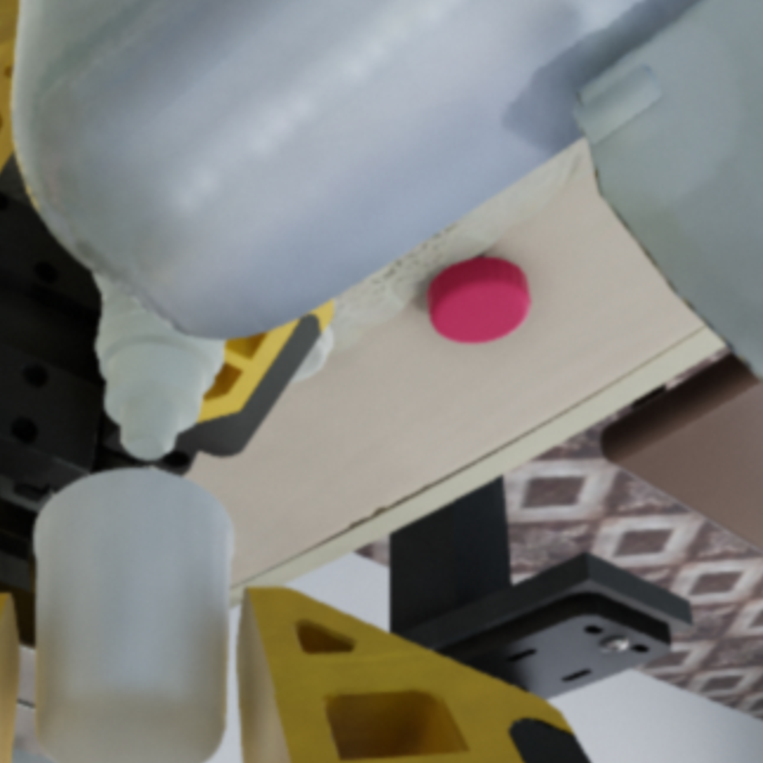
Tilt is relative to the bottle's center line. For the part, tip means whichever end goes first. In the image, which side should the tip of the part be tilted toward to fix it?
Right

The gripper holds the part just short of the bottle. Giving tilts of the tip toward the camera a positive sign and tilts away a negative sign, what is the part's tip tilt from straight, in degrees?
-15.8°

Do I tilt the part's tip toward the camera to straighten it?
Yes.

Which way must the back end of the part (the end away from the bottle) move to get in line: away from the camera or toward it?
Away from the camera
